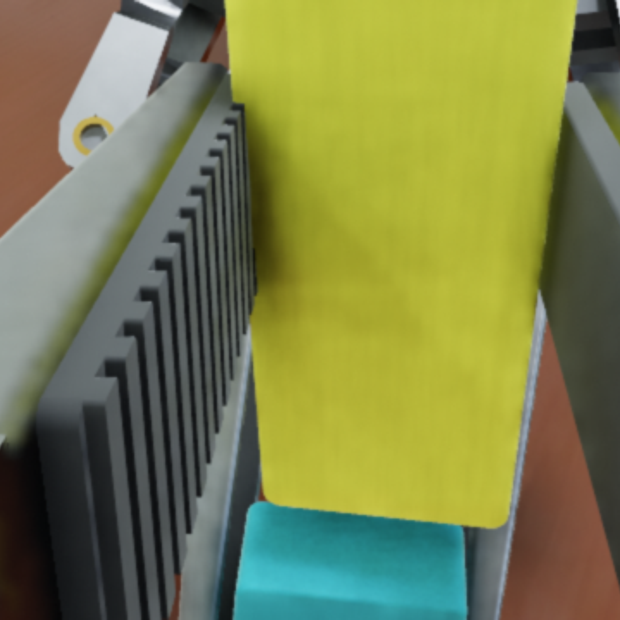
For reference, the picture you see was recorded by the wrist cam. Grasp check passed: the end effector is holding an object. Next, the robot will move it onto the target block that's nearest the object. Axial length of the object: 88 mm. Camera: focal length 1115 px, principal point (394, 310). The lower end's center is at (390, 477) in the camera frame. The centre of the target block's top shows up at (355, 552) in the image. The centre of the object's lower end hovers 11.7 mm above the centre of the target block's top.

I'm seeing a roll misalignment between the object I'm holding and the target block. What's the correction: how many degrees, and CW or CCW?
6° CCW
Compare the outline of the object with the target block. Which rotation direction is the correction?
Counterclockwise
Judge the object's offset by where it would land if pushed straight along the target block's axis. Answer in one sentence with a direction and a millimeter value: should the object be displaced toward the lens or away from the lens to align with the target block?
It should be displaced 2.7 mm toward the lens.
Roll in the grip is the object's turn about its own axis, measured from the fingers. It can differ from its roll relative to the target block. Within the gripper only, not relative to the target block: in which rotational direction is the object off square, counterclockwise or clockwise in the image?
Clockwise
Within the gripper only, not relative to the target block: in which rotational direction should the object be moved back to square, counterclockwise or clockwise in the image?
Counterclockwise
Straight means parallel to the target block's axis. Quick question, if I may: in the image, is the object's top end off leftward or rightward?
It is off 7° leftward.
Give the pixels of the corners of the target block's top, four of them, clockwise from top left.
(249, 496), (463, 518), (468, 611), (236, 589)
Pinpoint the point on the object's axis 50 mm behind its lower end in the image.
(401, 109)
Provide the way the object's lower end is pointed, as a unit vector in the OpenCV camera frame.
[-0.02, 0.77, 0.63]
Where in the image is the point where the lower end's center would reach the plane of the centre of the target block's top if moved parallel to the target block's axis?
(377, 539)
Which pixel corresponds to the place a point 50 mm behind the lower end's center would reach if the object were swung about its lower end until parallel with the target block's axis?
(465, 114)
